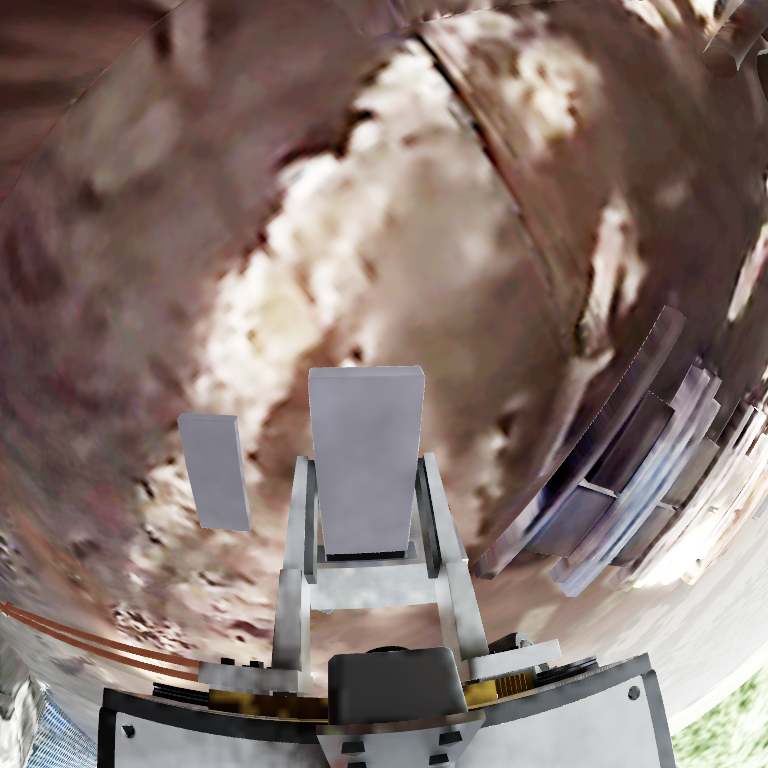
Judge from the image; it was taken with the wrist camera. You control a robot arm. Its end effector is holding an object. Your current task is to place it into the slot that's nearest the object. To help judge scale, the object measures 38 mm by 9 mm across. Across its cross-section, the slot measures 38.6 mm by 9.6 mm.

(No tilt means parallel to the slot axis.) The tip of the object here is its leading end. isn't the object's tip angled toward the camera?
no
